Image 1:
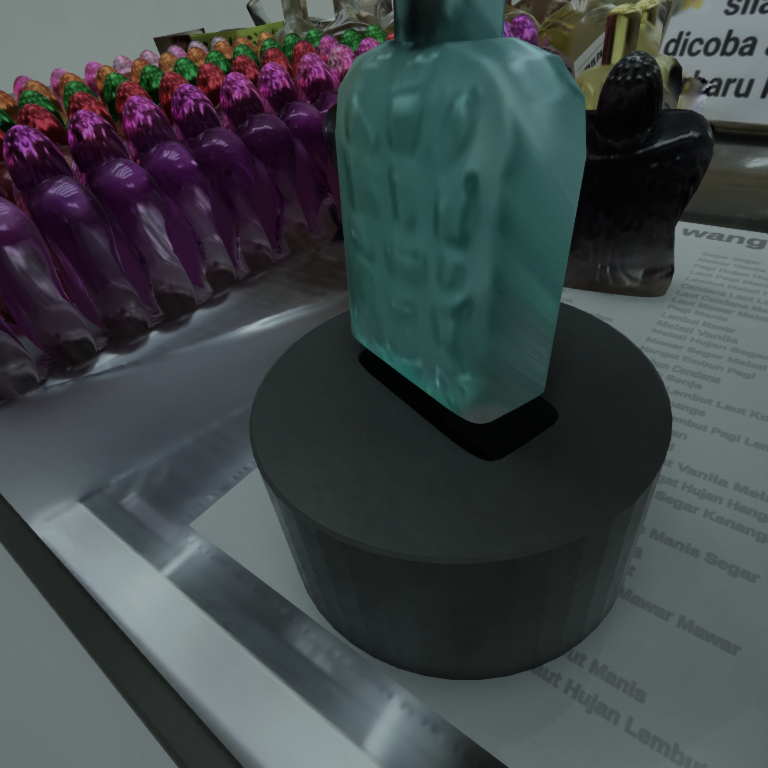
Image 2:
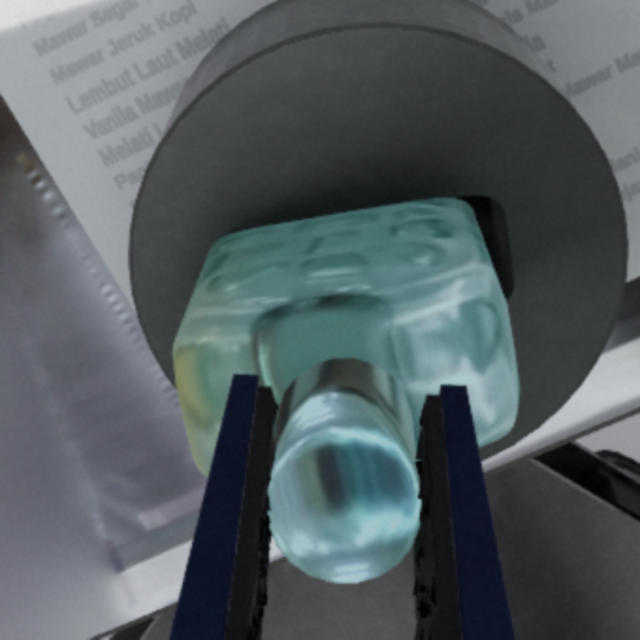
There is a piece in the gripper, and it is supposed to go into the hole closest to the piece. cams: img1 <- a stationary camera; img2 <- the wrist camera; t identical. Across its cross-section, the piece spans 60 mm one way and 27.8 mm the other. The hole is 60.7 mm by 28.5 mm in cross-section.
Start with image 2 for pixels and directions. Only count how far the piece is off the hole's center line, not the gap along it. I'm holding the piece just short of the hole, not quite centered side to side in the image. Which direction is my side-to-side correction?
Rightward.

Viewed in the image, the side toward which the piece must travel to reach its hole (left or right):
Right

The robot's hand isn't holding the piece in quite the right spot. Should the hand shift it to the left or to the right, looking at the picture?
It should shift it to the right.

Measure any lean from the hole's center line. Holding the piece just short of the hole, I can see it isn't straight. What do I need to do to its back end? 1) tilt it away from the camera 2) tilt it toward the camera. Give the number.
1

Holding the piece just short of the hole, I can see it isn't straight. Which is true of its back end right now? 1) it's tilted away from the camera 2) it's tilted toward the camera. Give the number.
2

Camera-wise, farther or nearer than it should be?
Nearer
